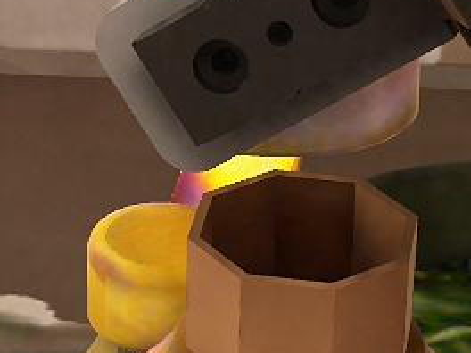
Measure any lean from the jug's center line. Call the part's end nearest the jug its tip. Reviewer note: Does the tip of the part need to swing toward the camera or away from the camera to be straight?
The tip needs to swing 10° away from the camera.

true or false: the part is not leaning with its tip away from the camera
true

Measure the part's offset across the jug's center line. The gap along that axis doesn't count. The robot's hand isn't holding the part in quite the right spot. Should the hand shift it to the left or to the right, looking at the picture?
It should shift it to the right.

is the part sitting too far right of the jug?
no

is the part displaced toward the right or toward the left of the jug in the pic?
toward the left

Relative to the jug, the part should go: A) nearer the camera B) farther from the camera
B

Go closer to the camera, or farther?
Farther.

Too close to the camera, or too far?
Too close.
